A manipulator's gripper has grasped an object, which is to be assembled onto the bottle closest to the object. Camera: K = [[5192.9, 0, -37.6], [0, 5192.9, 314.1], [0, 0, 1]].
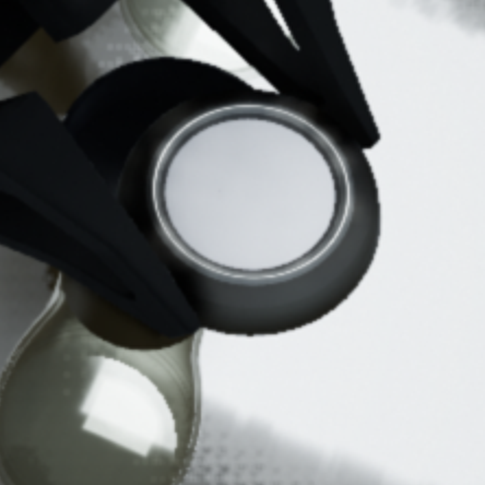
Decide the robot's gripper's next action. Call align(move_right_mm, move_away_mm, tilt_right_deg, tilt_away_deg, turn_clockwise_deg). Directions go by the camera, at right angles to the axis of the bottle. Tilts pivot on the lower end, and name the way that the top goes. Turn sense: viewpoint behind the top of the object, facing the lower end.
align(-20.2, 8.8, 6, -3, 0)
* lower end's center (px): (247, 217)
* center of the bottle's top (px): (174, 167)
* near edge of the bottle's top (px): (138, 275)
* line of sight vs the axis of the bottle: 24°
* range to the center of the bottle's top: 125.5 cm
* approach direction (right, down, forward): [-0.09, 0.37, 0.93]
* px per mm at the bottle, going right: 4.1
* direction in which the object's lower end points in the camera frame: [-0.01, 0.44, 0.90]
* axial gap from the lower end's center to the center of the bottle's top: 6 mm
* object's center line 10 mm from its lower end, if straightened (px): (252, 201)
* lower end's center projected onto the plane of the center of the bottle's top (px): (243, 226)
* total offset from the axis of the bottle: 22 mm
